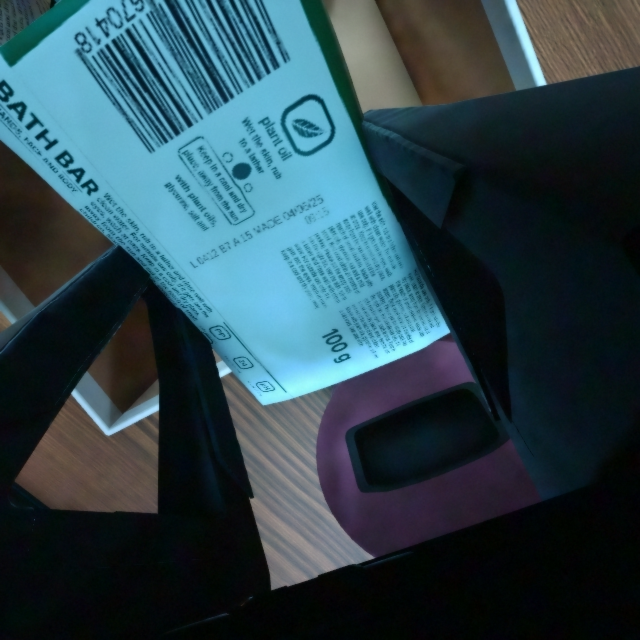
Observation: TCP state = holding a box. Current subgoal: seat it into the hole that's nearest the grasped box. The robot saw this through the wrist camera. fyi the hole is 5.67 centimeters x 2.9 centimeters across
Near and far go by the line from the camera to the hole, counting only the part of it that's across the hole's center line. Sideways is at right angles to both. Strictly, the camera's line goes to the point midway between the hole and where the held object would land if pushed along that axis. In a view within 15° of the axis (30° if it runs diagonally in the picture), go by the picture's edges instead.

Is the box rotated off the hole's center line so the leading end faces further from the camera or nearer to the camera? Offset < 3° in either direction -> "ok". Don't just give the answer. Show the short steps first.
If it were straight, the box would be seen about 38° from end-on
It's seen about 50° from end-on
Its rear end leans 50 - 38 = 12° further from the camera, so its leading end points nearer to the camera
Answer: Nearer
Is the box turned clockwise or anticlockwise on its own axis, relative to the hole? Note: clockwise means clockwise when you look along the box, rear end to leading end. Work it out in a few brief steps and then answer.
Across its leading end, its midline runs from [266, 383] to [439, 310]
Matched to the hole, that would run from [266, 387] to [437, 307]
So it's rolled about 4° clockwise
Answer: Clockwise
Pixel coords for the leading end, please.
[348, 349]
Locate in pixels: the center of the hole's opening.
[421, 437]
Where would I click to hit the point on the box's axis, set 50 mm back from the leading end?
[251, 193]
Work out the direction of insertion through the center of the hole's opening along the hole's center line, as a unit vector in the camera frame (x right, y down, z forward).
[0.39, 0.58, 0.72]
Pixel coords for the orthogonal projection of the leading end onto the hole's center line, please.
[369, 343]
